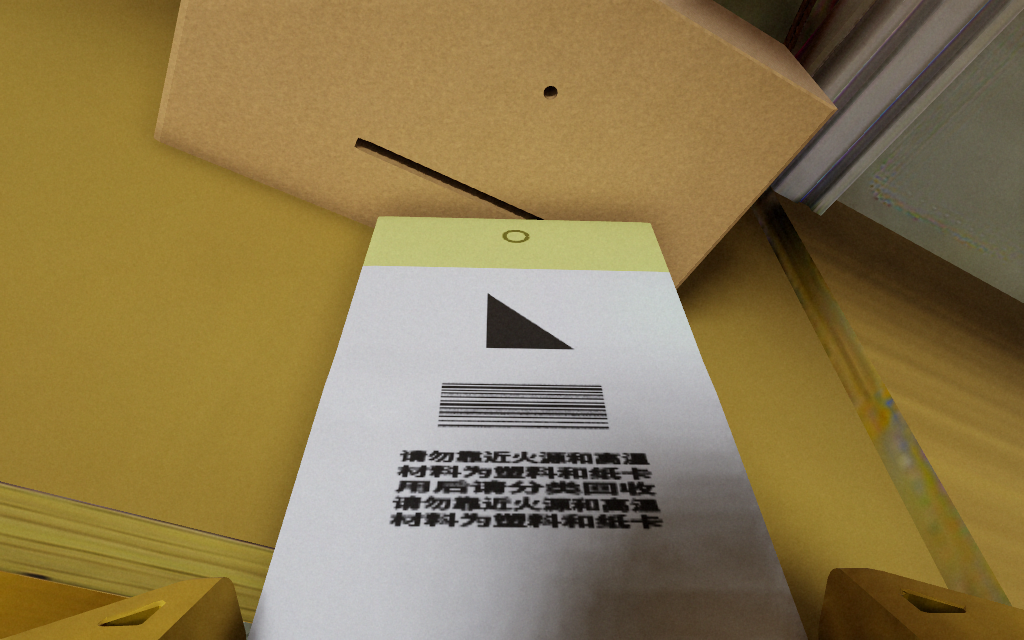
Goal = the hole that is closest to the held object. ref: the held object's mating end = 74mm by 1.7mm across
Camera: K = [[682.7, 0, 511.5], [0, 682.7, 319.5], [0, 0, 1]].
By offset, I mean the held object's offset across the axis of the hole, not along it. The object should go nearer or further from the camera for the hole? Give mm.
Nearer, 2.5 mm.
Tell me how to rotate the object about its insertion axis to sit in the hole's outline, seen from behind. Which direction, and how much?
Clockwise, 26 degrees
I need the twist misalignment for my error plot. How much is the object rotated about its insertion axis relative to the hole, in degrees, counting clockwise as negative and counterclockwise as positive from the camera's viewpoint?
26°
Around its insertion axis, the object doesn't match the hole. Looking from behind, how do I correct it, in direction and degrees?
Clockwise by 26°
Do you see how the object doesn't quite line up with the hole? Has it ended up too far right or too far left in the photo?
It's ended up too far right.
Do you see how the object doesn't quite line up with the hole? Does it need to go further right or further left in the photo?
It needs to go further left.
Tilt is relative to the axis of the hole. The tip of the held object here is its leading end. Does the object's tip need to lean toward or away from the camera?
It needs to lean toward the camera.
